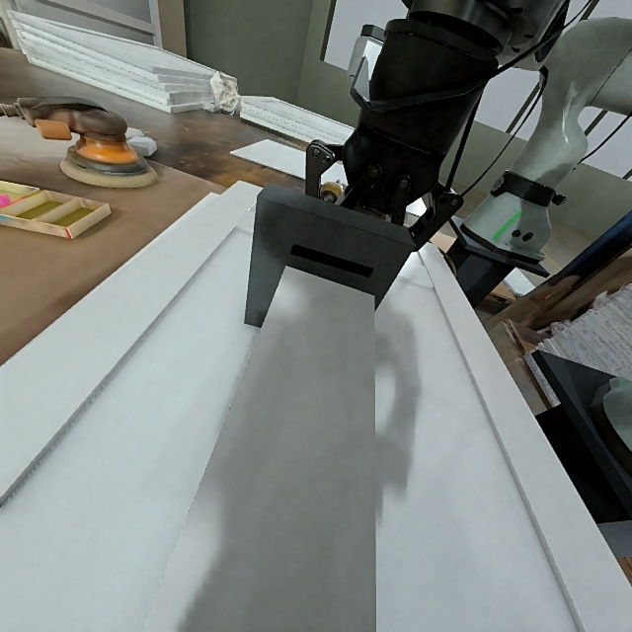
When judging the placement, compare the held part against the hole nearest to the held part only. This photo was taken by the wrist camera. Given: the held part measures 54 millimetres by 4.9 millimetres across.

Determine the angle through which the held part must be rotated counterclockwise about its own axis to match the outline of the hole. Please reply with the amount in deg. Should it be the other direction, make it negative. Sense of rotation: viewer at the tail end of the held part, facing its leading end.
1.8

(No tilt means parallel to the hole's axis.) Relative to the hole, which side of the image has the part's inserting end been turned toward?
Right
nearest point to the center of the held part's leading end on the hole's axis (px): (329, 286)
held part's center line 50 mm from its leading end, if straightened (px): (323, 351)
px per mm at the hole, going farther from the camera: 1.3
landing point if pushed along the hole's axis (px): (332, 259)
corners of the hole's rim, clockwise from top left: (292, 243), (374, 268), (369, 277), (289, 253)

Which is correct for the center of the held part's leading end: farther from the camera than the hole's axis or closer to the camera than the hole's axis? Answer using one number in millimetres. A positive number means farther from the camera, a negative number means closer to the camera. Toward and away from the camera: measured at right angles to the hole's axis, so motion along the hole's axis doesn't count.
-1.5
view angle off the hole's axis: 29.8 deg
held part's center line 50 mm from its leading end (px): (316, 357)
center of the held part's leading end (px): (329, 283)
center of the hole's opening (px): (332, 261)
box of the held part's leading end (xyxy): [284, 265, 374, 301]

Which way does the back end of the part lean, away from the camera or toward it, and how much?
Away from the camera, 5.7 degrees.

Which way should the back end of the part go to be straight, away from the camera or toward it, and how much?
Toward the camera, 5.7 degrees.
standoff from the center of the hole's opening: 28.5 mm
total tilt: 6.5 deg
